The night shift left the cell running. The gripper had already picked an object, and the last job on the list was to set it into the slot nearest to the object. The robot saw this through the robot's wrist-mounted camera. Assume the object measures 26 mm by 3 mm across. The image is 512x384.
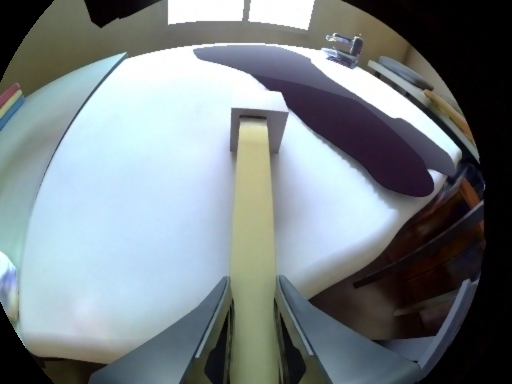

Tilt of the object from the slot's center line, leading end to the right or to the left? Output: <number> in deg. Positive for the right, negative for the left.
3.2
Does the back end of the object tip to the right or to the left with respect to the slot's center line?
Left
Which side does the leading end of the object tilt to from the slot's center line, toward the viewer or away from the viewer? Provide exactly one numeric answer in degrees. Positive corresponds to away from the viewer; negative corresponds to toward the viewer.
-1.1
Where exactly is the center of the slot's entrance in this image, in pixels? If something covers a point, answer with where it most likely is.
(252, 117)
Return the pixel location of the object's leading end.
(253, 119)
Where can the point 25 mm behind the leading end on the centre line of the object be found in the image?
(253, 134)
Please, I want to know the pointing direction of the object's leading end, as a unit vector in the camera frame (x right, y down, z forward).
[0.00, -0.82, 0.58]
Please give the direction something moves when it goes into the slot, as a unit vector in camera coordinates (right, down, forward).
[-0.06, -0.80, 0.59]
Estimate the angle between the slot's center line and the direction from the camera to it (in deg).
31.4
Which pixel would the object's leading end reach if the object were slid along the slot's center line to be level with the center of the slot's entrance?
(253, 117)
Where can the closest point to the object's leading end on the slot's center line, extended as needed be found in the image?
(253, 119)
